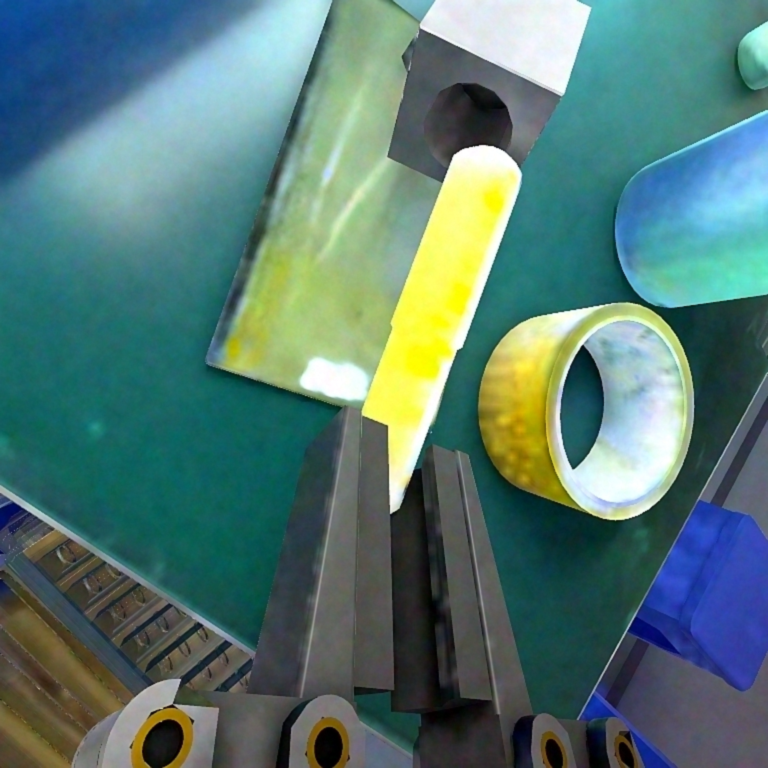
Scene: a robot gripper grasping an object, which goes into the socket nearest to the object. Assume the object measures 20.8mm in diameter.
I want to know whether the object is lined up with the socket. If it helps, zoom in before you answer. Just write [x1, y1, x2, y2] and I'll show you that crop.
[300, 70, 700, 470]
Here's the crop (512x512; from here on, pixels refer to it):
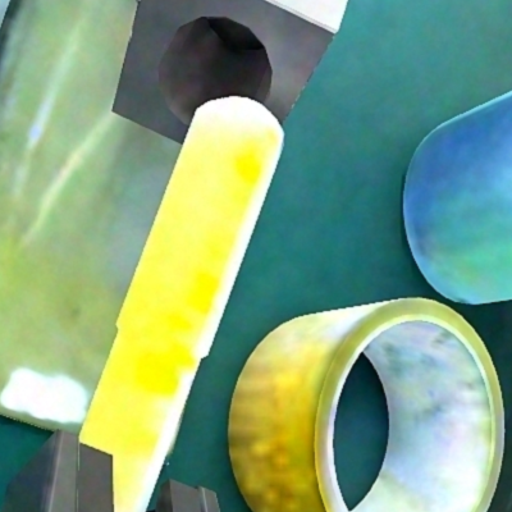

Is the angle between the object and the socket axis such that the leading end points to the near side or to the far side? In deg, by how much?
Near side, 22°

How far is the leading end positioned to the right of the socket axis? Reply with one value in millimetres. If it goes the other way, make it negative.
9.7

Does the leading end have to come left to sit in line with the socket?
Yes

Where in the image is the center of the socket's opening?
(213, 80)

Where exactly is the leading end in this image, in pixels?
(242, 119)

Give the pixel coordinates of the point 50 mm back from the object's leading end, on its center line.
(165, 326)

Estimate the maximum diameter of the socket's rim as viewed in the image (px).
119 px

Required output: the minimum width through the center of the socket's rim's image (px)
112 px

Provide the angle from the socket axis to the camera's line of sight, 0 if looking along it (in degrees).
33°

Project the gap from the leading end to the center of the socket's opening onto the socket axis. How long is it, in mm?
9.1 mm

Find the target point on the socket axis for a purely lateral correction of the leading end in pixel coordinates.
(202, 103)

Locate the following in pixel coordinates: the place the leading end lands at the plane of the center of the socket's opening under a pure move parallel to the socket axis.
(251, 95)
